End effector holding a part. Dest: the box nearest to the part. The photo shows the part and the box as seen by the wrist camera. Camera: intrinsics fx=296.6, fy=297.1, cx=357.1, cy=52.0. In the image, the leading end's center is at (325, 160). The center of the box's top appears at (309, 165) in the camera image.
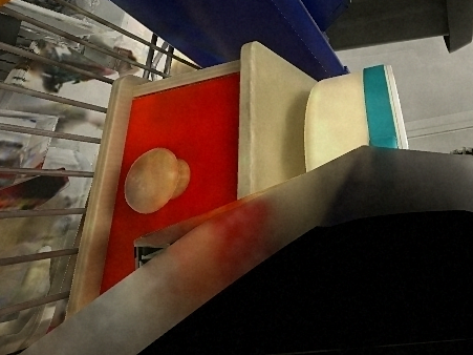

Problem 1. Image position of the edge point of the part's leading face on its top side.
(318, 87)

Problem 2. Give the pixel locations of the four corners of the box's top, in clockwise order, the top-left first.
(251, 35), (333, 91), (351, 257), (249, 352)

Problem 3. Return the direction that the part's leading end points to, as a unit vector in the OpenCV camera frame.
[-0.98, 0.18, 0.07]

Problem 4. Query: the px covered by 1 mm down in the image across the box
1.4

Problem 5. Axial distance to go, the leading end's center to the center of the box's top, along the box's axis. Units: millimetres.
13 mm

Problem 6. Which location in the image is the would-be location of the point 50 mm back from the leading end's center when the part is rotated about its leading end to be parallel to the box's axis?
(391, 149)

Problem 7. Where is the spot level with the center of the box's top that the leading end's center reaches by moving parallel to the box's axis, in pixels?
(309, 163)

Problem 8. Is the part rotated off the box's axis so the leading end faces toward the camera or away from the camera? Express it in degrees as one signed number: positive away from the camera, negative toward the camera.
-8

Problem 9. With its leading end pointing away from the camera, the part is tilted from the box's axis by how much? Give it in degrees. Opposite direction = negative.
-8
